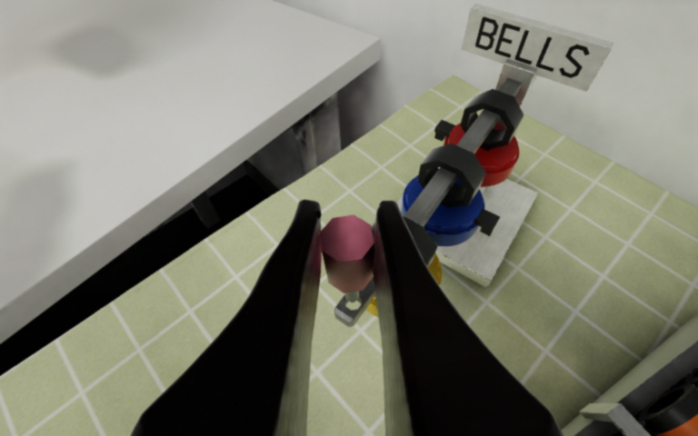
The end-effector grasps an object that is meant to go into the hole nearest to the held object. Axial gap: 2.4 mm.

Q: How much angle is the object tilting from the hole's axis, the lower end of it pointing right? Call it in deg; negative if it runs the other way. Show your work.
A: Lower end at (352, 300)
30 mm back along its center line: (349, 265)
If it were straight, that would be at (350, 264)
The difference has a component of 1.4 px left
At about 3.1 px/mm, that's 1.4 / 3.1 = 0.5 mm
Its tail end leans asin(0.5 / 30) = 1° that way, so its lower end points right
Answer: 1
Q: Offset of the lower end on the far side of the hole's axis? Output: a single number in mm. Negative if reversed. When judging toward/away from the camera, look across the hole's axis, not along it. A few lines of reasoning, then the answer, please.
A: Lower end at (352, 300), hole at (353, 301)
Gap along the axis ≈ 2.4 mm
Pushed straight in, it lands at (352, 302)
Its miss has a component of 1.3 px toward the camera
Scale that way ≈ 2.41 px/mm
Offset = 1.3 / 2.41 = 0.5 mm
Answer: -0.5
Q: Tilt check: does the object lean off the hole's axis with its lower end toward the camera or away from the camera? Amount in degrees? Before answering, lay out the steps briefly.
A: If it were straight, the object would be seen about 22° from end-on
It's seen about 21° from end-on
Its tail end leans 22 - 21 = 1° toward the camera, so its lower end points away from the camera
Answer: Away, 1 deg
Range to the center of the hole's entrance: 15.4 cm
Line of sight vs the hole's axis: 22 deg
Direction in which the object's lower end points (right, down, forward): [0.04, 0.55, 0.83]
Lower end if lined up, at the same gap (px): (353, 298)
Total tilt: 1 deg
